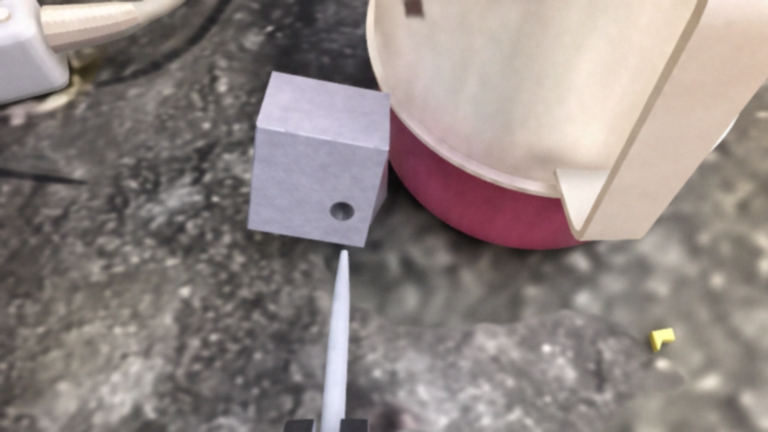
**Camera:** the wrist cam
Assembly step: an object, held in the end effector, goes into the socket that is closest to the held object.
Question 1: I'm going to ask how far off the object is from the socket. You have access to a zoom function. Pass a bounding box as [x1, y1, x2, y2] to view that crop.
[280, 150, 460, 330]
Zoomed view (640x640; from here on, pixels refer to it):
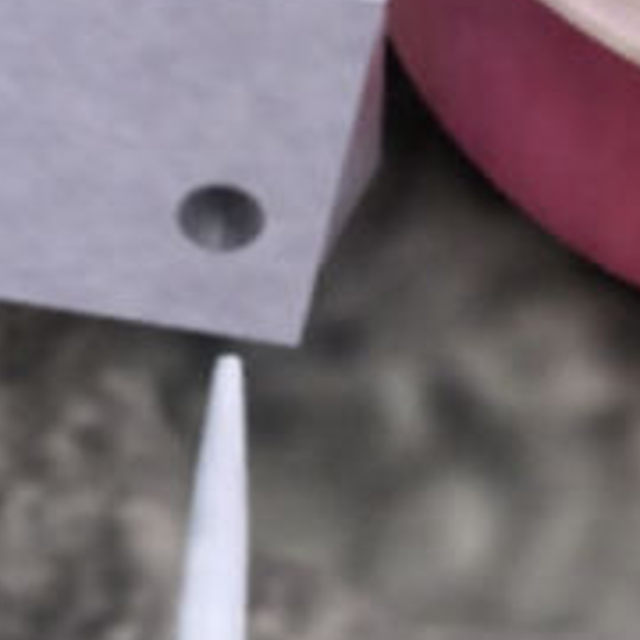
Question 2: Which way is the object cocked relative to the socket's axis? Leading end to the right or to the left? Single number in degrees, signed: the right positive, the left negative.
-1
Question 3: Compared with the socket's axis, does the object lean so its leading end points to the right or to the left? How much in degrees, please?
left, 1 degree
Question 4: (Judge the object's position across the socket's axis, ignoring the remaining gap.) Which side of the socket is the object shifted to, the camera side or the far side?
The far side, 9.1 mm.
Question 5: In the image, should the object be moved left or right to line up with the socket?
Left
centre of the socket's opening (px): [220, 218]
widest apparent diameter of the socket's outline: 84 px
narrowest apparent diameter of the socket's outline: 63 px
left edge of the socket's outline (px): [178, 213]
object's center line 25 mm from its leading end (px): [214, 574]
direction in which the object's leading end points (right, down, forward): [0.00, -0.68, 0.73]
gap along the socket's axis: 10.3 mm
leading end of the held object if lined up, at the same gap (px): [213, 290]
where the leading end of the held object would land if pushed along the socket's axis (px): [235, 290]
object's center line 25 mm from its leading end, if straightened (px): [209, 567]
